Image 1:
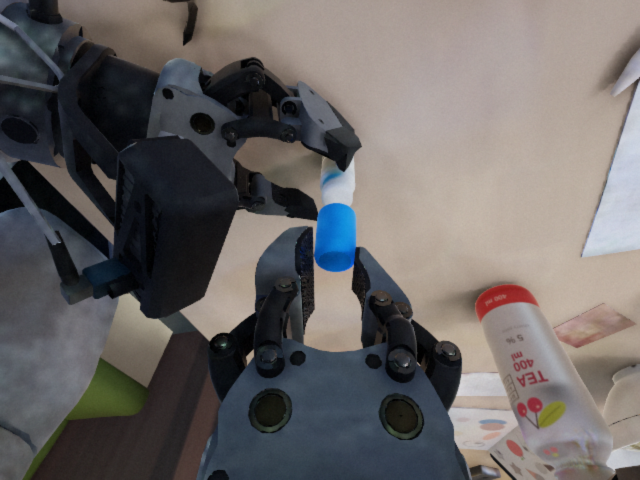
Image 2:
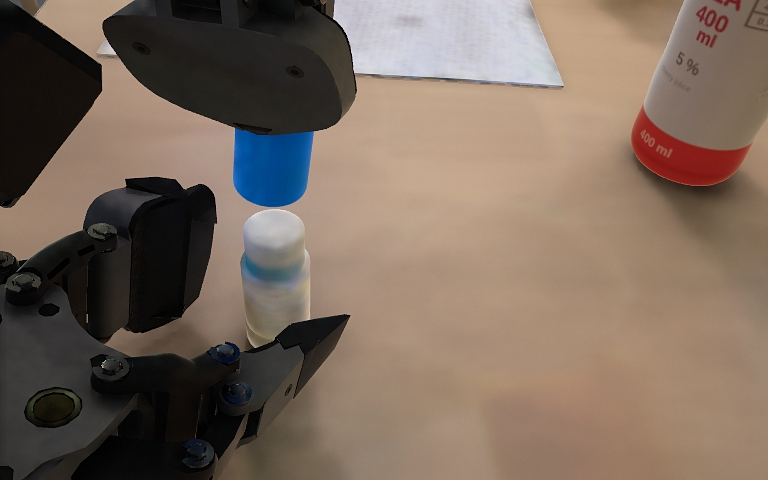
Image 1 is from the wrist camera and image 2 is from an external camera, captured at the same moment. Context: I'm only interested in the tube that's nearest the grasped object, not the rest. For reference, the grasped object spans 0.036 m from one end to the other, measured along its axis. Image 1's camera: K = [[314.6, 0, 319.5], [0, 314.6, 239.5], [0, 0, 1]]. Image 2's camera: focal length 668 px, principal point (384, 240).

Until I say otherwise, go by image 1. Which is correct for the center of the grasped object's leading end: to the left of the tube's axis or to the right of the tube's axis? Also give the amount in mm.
right, 0.1 mm

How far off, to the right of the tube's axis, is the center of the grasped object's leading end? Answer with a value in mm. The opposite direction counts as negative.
0.1

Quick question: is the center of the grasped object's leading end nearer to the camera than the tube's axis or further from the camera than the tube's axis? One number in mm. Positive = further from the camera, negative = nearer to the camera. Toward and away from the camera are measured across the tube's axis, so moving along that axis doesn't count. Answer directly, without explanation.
-0.6

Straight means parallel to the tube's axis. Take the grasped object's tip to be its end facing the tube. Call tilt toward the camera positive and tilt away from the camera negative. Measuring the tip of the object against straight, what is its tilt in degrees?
+6°

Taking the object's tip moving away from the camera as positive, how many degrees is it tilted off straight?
-6°

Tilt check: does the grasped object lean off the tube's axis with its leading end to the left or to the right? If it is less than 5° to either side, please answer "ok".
ok
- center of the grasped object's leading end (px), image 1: (336, 217)
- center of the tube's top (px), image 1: (337, 199)
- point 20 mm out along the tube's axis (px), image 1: (336, 217)
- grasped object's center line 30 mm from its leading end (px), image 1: (335, 253)
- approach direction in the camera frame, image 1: [0.06, -0.66, 0.75]
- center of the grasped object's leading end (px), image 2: (270, 181)
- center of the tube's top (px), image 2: (273, 227)
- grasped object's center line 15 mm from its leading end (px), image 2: (273, 147)
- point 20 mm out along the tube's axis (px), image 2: (271, 184)
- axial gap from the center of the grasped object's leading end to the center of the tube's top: 20.9 mm
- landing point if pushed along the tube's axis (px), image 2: (272, 226)
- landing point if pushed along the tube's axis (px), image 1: (337, 199)

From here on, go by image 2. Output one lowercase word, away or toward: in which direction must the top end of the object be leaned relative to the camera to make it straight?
away

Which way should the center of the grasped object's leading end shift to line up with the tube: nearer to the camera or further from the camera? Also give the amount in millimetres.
nearer, 0.4 mm
